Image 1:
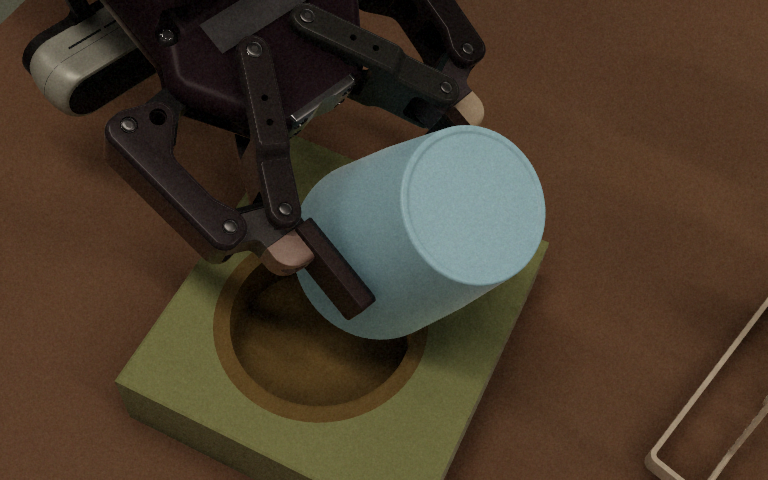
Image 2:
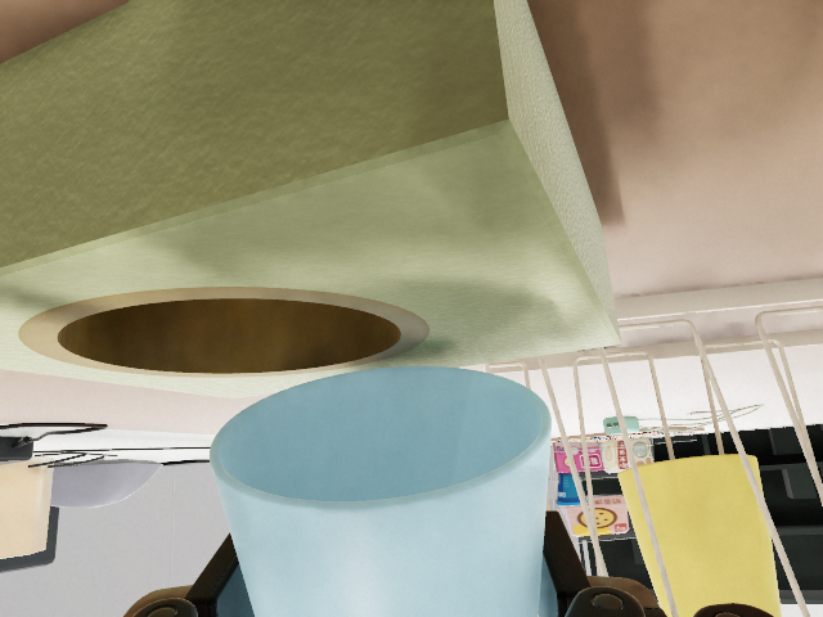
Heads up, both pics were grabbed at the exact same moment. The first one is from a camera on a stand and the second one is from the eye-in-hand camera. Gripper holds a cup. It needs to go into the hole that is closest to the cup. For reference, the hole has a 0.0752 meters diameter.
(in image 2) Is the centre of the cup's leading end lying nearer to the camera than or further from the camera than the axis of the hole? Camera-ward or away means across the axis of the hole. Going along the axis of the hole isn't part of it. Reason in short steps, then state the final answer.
Image 2: leading end at [381, 417], hole at [241, 345]
Image 1: leading end at [378, 249], hole at [321, 320]
Let g be the gap along the axis, d the offset away from image 2's camera, and s the offset to the right in image 2
s ≈ 31.0 mm
In image 2 it looks 16.2 mm out along the axis: 0.98 g + 0.22 d - 0.02 s = 16.2
In image 1 it looks 28.8 mm out along the axis: 0.46 g - 0.77 d + 0.44 s = 28.8
Solving: g = 19.0 mm, d = -8.3 mm
Final answer: Nearer
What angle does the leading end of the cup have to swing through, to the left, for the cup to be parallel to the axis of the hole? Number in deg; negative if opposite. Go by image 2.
-6
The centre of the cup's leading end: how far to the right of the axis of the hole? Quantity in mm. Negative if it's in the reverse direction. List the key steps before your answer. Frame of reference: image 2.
Leading end at [381, 417], hole at [241, 345]
Gap along the axis ≈ 19.2 mm
Pushed straight in, it lands at [376, 332]
Its miss has a component of 135.2 px to the right
Scale that way ≈ 4.37 px/mm
Offset = 135.2 / 4.37 = 30.9 mm
Final answer: 30.9
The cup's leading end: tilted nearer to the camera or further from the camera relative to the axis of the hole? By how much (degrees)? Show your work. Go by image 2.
If it were straight, the cup would be seen about 84° from end-on
It's seen about 112° from end-on
Its back end leans 112 - 84 = 28° further from the camera, so its leading end points nearer to the camera
Final answer: Nearer, 28°
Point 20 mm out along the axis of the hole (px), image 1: [321, 296]
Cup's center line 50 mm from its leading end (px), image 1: [429, 224]
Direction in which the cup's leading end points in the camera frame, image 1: [-0.38, 0.18, 0.91]
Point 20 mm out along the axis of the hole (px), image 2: [240, 431]
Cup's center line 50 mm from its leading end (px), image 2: [402, 612]
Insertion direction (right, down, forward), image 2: [-0.07, -0.96, 0.27]
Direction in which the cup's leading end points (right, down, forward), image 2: [-0.09, -0.97, -0.21]
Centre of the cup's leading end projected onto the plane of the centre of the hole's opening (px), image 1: [375, 272]
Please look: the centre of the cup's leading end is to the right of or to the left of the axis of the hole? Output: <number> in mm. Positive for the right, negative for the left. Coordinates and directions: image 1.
21.4
